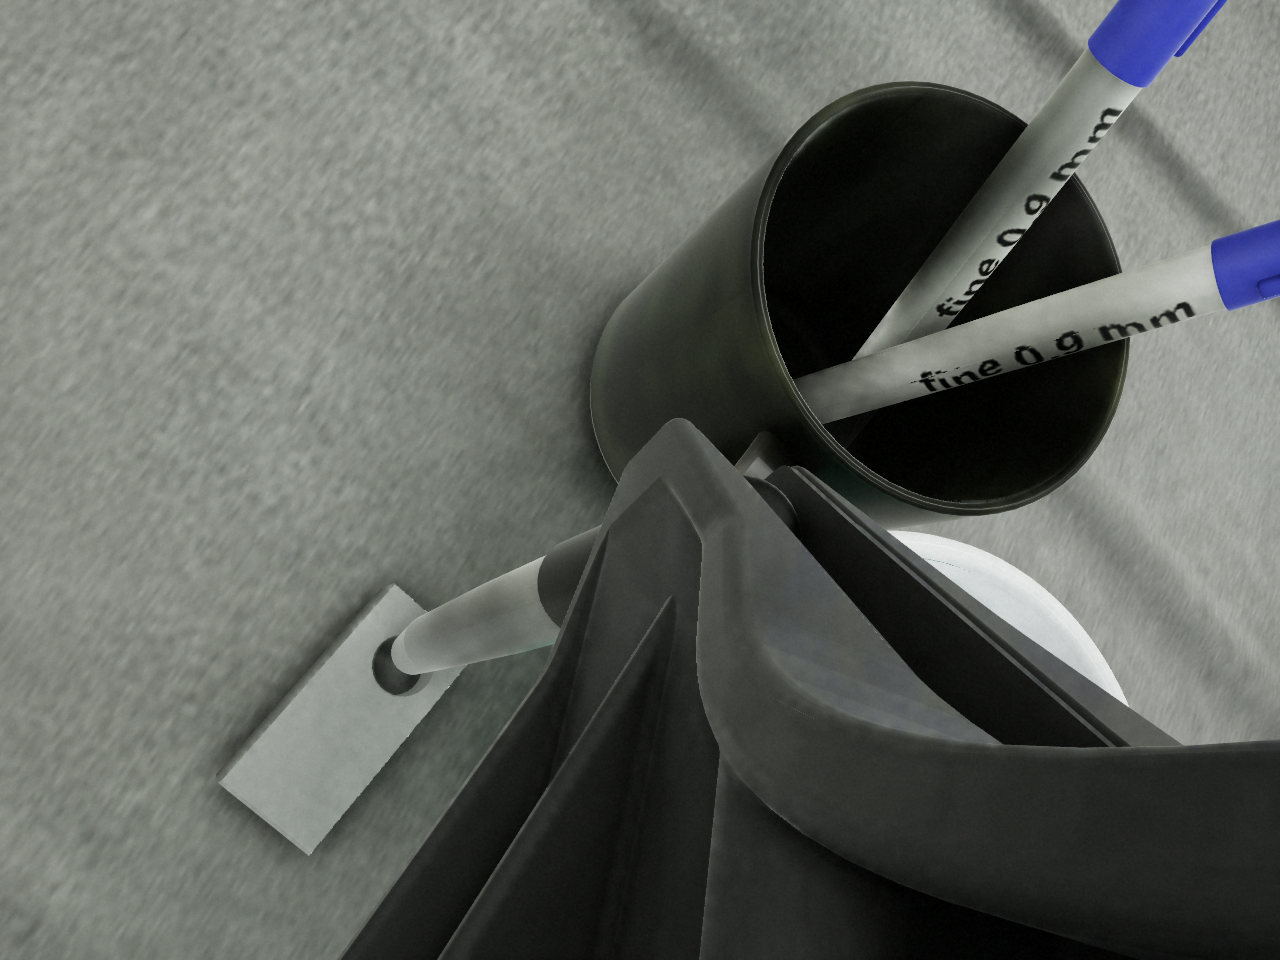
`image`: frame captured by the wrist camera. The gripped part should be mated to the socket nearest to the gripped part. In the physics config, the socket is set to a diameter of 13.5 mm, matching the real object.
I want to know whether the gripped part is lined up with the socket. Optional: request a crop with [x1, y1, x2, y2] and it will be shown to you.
[360, 570, 500, 710]
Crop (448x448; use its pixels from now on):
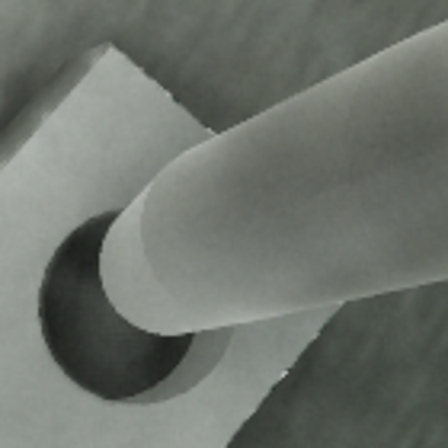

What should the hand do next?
Swing the gripped part's rear end 2.5° left and 6.0° down in the image, pivoting on its leading end. Shift the gripped part 1 mm left and 2 mm down in the image. Then slide it straight in.
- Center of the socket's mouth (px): [138, 305]
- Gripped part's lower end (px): [163, 268]
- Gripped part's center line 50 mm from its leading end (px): [362, 161]
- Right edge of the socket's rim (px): [238, 305]
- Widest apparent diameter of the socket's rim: 199 px
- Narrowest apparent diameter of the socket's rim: 196 px
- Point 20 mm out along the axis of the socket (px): [192, 304]

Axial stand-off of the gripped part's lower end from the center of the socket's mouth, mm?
Hard to tell from nearly end-on: roughly 0 to 19 mm. A side view would help.
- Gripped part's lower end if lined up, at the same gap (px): [145, 305]
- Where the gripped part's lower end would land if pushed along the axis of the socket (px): [156, 268]
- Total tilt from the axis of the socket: 6.5°
